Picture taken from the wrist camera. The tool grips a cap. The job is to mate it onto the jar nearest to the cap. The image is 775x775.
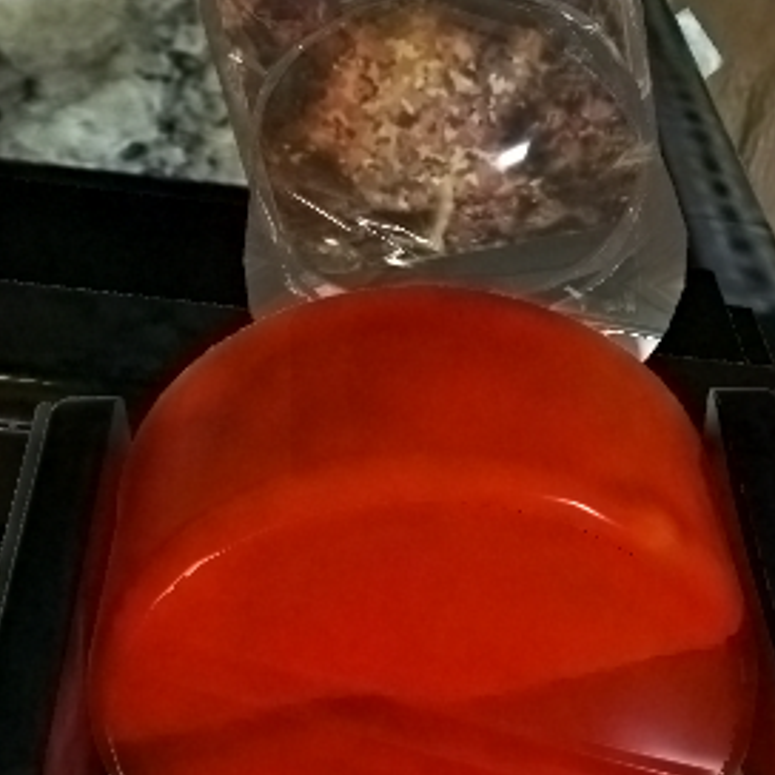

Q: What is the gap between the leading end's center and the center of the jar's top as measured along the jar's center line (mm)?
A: 31.0
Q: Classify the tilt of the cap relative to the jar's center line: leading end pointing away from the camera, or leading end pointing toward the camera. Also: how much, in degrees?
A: 1° away
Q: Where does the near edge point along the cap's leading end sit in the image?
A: (393, 282)
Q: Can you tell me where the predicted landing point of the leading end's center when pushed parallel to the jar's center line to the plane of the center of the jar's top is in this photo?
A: (406, 313)
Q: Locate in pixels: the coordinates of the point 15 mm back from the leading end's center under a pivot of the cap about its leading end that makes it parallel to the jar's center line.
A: (424, 658)
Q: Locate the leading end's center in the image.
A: (417, 522)
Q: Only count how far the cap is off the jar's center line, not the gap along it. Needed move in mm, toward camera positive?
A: 5.1 mm
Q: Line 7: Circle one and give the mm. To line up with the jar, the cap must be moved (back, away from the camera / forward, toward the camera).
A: Forward, toward the camera, 5.1 mm
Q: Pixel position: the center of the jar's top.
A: (464, 273)
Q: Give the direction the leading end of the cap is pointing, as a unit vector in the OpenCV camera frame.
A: [-0.01, -0.45, 0.89]
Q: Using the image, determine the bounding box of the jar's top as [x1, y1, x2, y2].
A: [244, 80, 687, 442]
